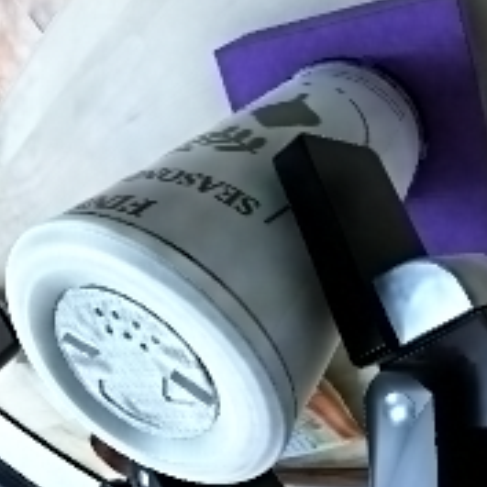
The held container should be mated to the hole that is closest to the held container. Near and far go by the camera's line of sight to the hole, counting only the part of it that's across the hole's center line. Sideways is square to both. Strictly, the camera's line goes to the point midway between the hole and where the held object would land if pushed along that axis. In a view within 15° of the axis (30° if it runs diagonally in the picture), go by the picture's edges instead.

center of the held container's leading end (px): (342, 140)
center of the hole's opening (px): (346, 135)
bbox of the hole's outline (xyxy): [271, 56, 427, 205]
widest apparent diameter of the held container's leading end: 163 px
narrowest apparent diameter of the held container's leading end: 149 px
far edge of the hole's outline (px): (311, 193)
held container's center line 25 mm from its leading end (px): (316, 170)
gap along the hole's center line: 6.5 mm
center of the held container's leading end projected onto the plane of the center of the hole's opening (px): (346, 132)
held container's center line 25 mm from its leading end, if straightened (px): (320, 176)
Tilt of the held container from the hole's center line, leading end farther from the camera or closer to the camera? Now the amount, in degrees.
2° farther
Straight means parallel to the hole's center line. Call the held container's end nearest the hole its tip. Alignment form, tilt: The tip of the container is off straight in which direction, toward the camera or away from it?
The tip is off straight by 2° away from the camera.
